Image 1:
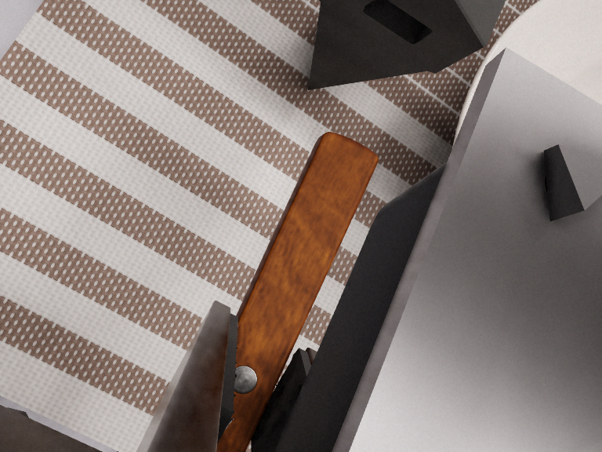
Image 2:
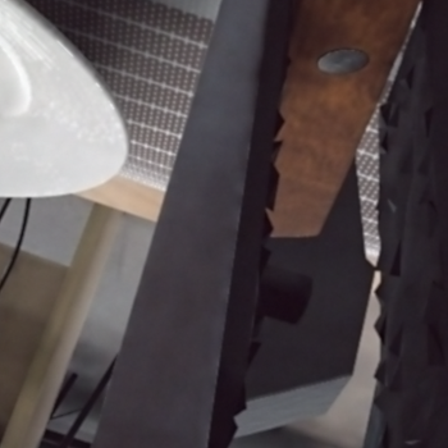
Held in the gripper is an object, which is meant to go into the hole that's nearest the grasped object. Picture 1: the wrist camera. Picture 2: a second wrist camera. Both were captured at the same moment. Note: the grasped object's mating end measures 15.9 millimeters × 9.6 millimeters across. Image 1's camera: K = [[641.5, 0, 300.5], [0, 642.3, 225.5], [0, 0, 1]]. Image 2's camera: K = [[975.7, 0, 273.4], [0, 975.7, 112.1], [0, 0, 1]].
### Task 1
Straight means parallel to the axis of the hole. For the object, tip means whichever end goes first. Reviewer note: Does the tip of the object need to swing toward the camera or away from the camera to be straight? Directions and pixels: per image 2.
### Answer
The tip needs to swing 3° toward the camera.
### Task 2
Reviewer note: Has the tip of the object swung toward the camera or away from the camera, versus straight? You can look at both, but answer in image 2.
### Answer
The tip has swung 3° away from the camera.
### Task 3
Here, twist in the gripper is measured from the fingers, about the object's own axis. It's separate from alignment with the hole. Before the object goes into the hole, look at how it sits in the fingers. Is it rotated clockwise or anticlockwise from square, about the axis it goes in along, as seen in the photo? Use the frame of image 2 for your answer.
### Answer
It's rotated anticlockwise from square.
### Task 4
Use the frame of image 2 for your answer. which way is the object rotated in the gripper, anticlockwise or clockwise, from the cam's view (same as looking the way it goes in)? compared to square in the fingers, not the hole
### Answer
anticlockwise
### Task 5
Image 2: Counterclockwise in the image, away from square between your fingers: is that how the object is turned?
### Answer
Yes
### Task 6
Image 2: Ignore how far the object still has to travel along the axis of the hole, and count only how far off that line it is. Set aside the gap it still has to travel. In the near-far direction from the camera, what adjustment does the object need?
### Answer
Move it nearer the camera.
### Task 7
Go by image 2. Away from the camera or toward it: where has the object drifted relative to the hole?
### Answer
Away from it
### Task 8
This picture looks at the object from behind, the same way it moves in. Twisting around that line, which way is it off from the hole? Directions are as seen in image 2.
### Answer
Counterclockwise.
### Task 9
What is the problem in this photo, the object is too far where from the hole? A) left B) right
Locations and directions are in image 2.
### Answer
A
